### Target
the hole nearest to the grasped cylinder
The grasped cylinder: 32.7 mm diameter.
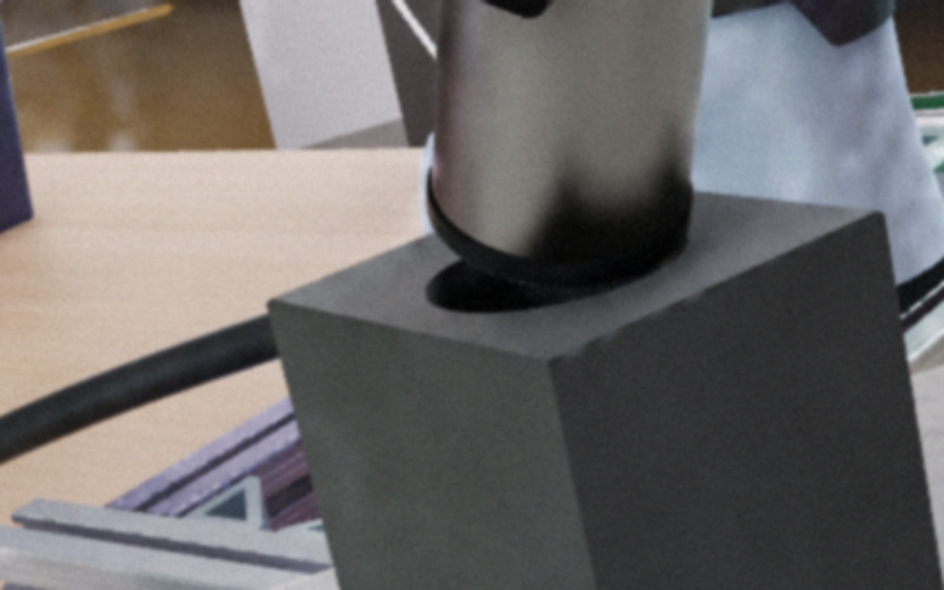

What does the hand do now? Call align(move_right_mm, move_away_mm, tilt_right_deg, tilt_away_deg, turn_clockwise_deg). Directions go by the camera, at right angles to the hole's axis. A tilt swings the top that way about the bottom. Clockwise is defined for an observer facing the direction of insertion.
align(-1.8, 1.6, -13, 22, 0)
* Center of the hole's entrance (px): (554, 264)
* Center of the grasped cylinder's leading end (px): (558, 207)
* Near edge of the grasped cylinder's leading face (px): (563, 290)
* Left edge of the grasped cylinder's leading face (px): (425, 212)
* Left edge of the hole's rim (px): (424, 293)
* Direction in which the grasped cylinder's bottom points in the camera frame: [0.01, 0.74, 0.67]
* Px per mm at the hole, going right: 8.0
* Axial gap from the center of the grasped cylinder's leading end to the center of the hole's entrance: 7.5 mm
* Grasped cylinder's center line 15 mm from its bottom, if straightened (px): (533, 90)
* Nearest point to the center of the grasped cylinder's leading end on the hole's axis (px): (542, 207)
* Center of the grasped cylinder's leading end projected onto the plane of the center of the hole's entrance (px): (570, 265)
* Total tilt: 26°
